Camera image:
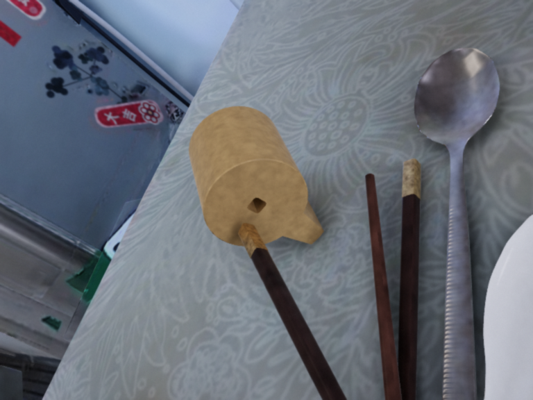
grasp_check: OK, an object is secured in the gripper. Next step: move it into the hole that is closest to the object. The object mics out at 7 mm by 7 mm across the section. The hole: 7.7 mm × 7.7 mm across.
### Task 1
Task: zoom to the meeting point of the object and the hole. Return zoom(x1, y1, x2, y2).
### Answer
zoom(180, 180, 280, 280)
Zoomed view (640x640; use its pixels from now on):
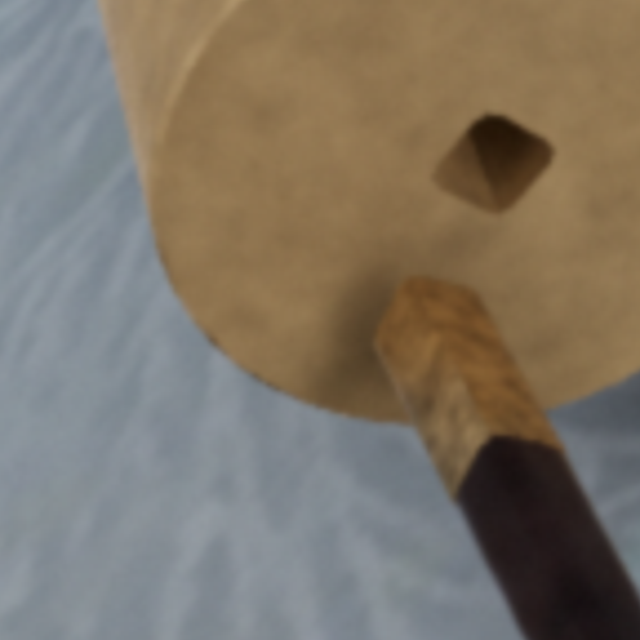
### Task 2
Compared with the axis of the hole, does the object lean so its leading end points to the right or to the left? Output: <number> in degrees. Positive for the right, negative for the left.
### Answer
-5
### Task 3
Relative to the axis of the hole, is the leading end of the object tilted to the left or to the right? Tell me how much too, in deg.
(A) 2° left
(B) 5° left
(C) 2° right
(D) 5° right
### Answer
B
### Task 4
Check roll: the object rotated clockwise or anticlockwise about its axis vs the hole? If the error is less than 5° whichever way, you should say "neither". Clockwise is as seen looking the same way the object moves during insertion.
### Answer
anticlockwise
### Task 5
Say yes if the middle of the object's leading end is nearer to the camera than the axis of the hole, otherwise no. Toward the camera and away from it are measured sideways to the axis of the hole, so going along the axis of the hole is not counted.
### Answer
no
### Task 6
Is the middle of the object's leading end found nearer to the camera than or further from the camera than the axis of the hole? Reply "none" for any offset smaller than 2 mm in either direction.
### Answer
further
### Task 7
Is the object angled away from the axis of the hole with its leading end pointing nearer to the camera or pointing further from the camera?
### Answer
further
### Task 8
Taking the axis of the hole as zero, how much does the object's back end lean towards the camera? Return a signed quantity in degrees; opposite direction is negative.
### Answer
4
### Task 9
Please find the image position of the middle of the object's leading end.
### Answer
(423, 313)
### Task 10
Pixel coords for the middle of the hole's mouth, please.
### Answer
(493, 164)
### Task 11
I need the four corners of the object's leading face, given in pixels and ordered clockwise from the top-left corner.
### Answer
(402, 264), (483, 285), (444, 360), (364, 340)
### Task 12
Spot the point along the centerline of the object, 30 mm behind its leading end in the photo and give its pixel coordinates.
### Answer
(545, 546)
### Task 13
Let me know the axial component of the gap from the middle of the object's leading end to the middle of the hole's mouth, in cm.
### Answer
0.7 cm
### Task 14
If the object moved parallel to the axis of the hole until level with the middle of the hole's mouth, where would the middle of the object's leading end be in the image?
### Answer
(406, 261)
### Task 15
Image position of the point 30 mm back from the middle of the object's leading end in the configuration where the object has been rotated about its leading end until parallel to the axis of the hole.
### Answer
(514, 582)
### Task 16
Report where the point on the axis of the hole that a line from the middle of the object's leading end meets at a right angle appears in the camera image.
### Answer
(513, 215)
